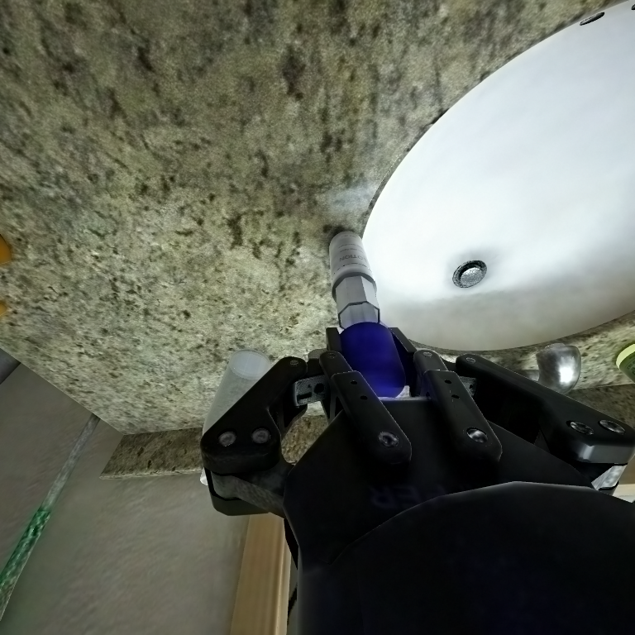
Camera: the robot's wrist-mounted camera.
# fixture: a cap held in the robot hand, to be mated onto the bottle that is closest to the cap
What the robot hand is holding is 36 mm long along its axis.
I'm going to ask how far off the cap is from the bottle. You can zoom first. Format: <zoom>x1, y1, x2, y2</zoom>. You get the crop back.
<zoom>300, 270, 450, 420</zoom>
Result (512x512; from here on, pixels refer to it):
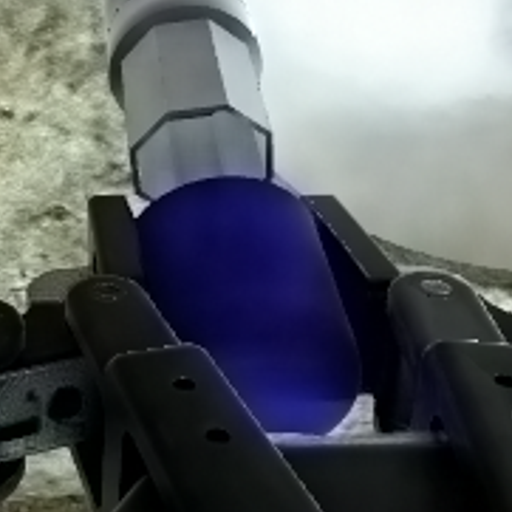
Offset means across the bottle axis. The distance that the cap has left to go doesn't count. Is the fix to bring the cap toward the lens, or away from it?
Toward the lens, 5 mm.
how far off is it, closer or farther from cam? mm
farther, 5 mm
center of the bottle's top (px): (201, 165)
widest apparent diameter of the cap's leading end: 195 px
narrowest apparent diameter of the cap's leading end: 137 px
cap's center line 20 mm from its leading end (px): (237, 333)
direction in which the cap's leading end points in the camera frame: [-0.01, -0.62, 0.78]
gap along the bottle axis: 20 mm
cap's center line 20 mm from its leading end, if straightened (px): (235, 334)
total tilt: 1°
